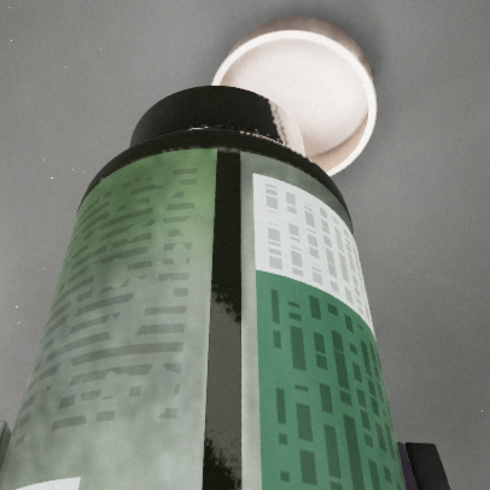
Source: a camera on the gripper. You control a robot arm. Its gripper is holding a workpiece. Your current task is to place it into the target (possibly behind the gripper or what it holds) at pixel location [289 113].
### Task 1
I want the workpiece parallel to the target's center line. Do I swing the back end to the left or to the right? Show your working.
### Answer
Leading end at x=216, y=158
50 mm back along its center line: x=209, y=317
If it were straight, that would be at x=168, y=281
The difference has a component of 47.7 px to the right
At about 4.93 px/mm, that's 47.7 / 4.93 = 9.7 mm
Its back end leans asin(9.7 / 50) = 11° that way, so its leading end points to the left
So: Left
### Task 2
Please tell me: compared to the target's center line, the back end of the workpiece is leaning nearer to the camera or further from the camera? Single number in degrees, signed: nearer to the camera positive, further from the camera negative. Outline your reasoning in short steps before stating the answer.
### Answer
If it were straight, the workpiece would be seen about 31° from end-on
It's seen about 42° from end-on
Its back end leans 42 - 31 = 11° further from the camera, so its leading end points nearer to the camera
So: -11
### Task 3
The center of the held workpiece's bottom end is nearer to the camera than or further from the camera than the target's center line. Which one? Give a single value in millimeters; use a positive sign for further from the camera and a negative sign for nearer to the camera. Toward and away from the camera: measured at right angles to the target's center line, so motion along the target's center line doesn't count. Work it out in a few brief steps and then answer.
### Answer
Leading end at x=216, y=158, target at x=289, y=113
Gap along the axis ≈ 33.3 mm
Pushed straight in, it lands at x=235, y=108
Its miss has a component of 9.4 px further from the camera
Scale that way ≈ 2.83 px/mm
Offset = 9.4 / 2.83 = 3.3 mm
So: +3.3
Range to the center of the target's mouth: 17.1 cm
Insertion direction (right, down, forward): [0.22, -0.54, 0.82]
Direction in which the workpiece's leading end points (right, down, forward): [0.06, -0.71, 0.70]
